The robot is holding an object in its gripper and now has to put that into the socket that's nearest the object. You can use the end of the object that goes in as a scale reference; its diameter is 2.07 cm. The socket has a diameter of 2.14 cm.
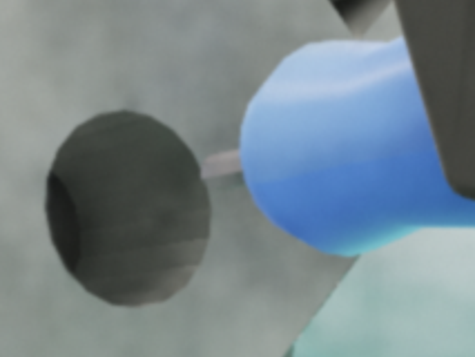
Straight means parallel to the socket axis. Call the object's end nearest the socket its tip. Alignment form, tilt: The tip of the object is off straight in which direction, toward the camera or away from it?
The tip is off straight by 2° away from the camera.
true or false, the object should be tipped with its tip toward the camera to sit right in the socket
true
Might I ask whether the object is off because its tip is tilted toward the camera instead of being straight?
No
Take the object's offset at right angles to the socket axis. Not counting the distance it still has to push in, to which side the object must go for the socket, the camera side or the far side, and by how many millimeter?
To the camera side, 7.2 mm.
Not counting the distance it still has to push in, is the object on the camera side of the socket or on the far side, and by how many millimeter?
On the far side, 7.2 mm.
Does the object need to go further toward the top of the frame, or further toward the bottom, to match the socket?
Further toward the bottom
